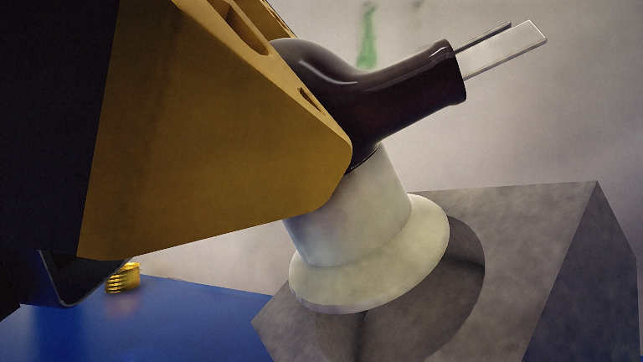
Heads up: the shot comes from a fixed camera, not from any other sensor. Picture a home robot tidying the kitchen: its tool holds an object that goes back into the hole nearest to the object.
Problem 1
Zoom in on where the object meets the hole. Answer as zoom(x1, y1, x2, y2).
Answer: zoom(270, 22, 610, 362)
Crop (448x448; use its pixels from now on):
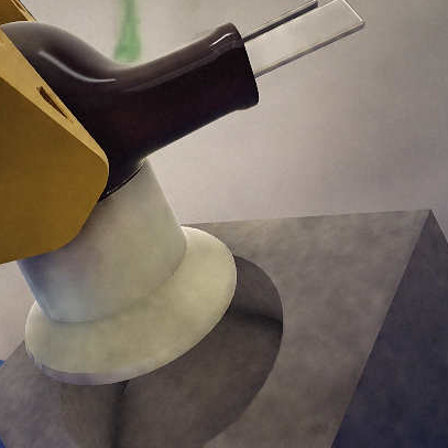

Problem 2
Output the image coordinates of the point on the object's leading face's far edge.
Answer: (94, 257)

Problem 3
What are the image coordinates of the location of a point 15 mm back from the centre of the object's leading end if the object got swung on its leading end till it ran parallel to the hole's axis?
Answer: (84, 246)

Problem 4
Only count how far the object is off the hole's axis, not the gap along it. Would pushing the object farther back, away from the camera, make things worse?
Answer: Yes

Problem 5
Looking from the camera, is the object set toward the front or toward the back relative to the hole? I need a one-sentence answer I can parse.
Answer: It is set toward the back.

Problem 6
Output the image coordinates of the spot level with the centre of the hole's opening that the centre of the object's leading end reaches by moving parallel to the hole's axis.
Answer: (140, 314)

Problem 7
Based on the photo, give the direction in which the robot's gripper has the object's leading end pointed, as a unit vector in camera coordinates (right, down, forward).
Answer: [0.44, 0.85, 0.30]

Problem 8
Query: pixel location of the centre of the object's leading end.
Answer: (124, 295)

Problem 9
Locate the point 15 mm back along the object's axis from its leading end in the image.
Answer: (96, 240)

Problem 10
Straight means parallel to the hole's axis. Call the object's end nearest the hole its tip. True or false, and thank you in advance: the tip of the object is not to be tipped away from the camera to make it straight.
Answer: True

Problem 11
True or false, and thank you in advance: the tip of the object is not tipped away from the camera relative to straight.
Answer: False

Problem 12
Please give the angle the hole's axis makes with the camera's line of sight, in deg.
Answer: 54°

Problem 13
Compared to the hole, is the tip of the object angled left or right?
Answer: Left.

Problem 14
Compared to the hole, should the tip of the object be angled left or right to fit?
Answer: Right.

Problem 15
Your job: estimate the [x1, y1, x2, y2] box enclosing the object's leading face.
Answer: [28, 233, 238, 388]
